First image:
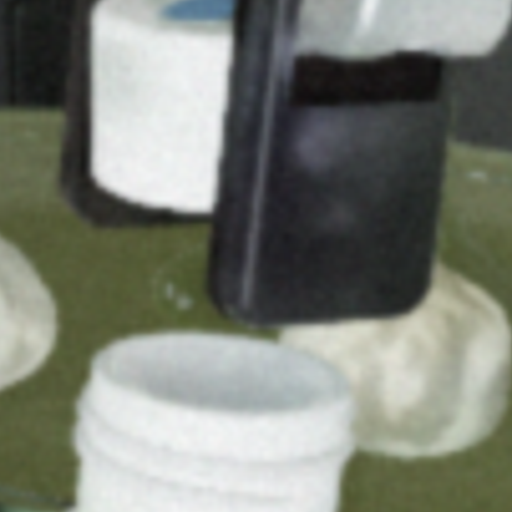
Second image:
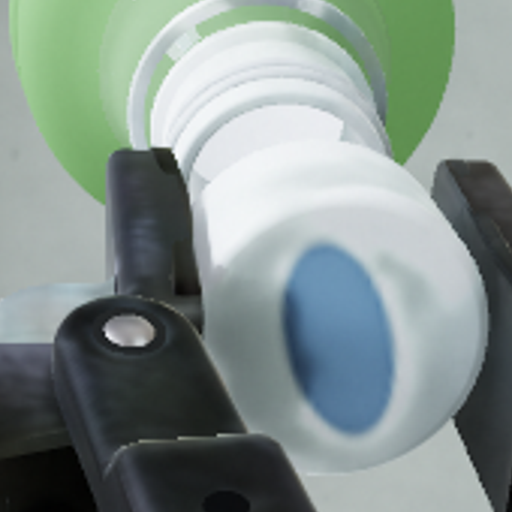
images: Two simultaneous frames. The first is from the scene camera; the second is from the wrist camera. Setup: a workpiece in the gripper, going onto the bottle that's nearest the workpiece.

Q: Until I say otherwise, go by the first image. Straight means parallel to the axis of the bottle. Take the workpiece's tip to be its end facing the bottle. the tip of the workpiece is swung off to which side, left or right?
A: right
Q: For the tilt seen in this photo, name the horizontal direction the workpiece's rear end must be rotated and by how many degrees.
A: Right, 7°
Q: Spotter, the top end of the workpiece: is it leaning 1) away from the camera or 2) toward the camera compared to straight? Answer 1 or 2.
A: 2
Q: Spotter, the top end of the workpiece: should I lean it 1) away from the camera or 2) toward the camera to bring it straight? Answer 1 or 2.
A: 1
